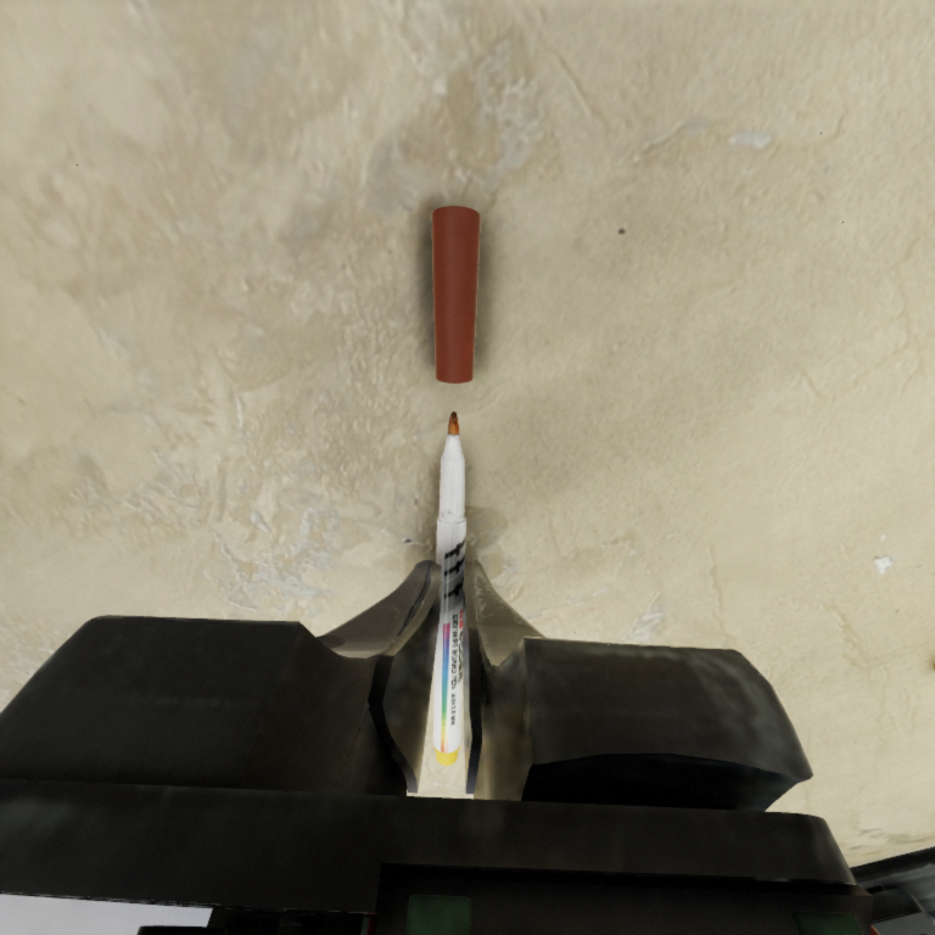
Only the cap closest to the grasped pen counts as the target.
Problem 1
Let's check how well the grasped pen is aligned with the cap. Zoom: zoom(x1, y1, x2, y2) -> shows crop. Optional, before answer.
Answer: zoom(360, 340, 540, 520)
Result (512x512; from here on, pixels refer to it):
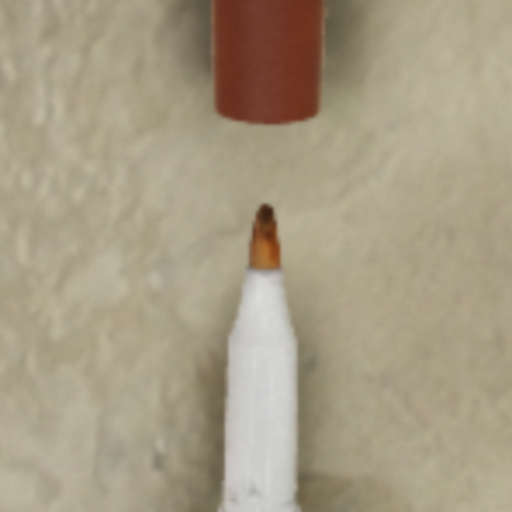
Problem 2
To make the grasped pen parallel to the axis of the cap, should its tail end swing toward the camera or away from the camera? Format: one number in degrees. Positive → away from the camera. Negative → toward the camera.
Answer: +14
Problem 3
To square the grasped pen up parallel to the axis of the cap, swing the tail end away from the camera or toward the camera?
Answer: Away
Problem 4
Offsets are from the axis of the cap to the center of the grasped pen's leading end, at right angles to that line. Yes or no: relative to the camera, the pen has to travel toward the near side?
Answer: Yes
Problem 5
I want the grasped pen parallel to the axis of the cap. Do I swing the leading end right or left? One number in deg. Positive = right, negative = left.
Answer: -1
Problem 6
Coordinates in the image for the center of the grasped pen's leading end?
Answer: (265, 202)
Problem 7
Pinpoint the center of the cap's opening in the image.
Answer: (267, 109)
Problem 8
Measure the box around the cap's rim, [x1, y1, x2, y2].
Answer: [221, 97, 313, 122]
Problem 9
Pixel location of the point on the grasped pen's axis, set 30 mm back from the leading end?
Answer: (260, 456)
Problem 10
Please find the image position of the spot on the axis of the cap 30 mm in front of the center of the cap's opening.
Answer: (264, 372)
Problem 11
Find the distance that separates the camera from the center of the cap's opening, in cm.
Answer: 12.2 cm
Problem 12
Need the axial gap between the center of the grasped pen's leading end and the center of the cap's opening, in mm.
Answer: 12.9 mm
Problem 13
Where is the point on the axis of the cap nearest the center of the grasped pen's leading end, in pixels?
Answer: (266, 230)
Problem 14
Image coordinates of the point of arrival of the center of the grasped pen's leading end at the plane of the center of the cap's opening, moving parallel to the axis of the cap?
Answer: (266, 88)
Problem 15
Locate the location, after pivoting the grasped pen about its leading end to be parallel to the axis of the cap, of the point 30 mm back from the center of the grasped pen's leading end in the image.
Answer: (263, 432)
